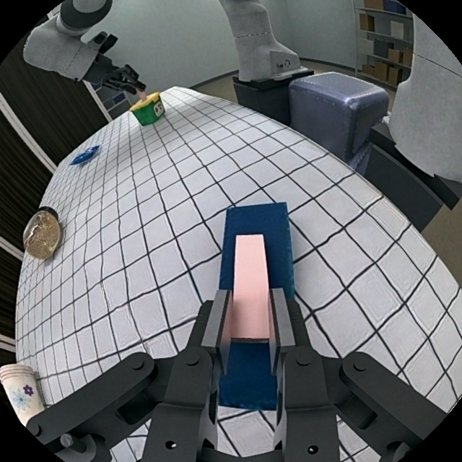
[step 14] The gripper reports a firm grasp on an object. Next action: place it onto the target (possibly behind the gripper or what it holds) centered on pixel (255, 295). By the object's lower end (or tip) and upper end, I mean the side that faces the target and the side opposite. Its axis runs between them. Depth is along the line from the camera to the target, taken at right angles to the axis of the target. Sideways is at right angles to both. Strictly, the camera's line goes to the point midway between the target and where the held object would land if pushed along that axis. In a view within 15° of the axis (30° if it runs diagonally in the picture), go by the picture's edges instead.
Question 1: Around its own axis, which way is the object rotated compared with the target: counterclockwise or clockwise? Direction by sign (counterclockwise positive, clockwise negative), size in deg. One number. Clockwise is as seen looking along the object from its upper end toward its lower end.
3
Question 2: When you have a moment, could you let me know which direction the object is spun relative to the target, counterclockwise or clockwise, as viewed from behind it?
Counterclockwise
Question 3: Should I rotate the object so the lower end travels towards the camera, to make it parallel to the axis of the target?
No
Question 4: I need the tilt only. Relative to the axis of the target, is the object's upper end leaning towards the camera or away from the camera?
Away
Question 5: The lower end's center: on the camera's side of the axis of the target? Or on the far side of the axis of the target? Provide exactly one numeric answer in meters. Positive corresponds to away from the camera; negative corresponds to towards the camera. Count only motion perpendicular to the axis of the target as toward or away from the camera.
0.0036
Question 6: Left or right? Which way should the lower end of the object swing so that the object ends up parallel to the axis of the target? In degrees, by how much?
Right, 12 degrees
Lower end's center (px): [250, 283]
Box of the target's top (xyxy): [207, 200, 292, 411]
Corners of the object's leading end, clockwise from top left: [236, 239], [263, 238], [268, 342], [230, 342]
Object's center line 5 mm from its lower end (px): [250, 279]
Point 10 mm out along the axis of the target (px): [253, 291]
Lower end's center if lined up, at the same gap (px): [251, 289]
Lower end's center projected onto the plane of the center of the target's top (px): [254, 290]
